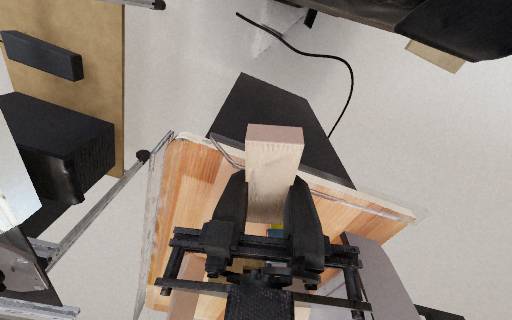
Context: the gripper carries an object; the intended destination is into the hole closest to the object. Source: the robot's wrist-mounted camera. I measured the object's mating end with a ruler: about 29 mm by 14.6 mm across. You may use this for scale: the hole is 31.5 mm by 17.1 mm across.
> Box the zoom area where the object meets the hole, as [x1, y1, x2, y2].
[110, 70, 360, 320]
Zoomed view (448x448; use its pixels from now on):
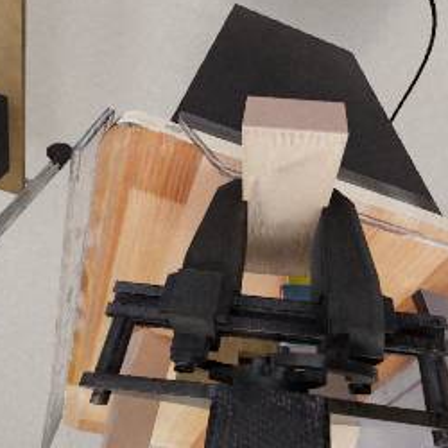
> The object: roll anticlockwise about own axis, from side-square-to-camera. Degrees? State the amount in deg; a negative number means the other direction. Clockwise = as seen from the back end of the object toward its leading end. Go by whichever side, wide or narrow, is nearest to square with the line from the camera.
+3
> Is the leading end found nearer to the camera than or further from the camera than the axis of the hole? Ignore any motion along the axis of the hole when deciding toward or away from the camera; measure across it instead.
further
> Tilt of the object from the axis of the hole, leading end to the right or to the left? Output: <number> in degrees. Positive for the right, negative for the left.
-1
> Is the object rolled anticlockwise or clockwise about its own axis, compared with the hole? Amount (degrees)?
1° clockwise
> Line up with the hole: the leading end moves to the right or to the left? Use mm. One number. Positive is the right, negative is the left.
-3.2
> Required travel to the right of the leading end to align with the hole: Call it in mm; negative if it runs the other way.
-3.2
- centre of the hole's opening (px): [262, 367]
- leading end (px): [276, 261]
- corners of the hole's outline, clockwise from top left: [238, 350], [288, 353], [288, 384], [235, 381]
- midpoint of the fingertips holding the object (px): [284, 201]
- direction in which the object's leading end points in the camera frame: [-0.02, 0.68, 0.73]
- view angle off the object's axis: 27°
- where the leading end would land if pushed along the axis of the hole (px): [270, 330]
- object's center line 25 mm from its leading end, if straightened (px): [278, 232]
